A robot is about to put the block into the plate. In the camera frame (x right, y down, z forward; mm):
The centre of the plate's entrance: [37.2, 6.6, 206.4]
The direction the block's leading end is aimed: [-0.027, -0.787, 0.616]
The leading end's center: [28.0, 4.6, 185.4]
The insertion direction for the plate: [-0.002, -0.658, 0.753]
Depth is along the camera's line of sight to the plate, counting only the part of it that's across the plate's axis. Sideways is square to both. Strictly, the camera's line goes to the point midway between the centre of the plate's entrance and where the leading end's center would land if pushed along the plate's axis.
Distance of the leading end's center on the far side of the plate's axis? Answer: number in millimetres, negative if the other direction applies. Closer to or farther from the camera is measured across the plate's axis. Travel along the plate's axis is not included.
-17.1
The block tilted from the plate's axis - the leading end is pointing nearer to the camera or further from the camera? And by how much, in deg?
11° nearer
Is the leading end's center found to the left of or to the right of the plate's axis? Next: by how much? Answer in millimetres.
5.3 mm left
